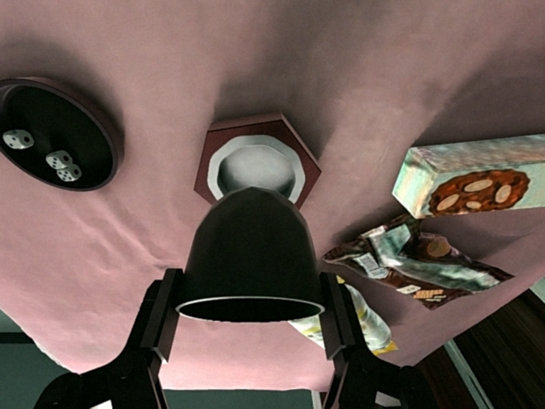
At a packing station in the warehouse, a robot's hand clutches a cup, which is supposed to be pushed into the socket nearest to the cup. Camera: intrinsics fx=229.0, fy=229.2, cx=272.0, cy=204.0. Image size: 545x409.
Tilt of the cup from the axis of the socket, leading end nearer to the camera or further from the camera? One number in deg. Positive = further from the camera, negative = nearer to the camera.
-19
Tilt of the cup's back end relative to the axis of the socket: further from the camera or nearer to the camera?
Further
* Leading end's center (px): (255, 206)
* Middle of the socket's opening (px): (256, 181)
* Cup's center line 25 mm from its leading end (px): (254, 238)
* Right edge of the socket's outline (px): (295, 183)
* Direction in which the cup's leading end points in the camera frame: [-0.01, -0.83, 0.56]
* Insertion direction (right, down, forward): [-0.03, -0.61, 0.79]
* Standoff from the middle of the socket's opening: 31 mm
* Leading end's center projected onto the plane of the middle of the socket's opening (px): (256, 183)
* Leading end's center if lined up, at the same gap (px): (255, 204)
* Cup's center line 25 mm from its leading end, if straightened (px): (254, 231)
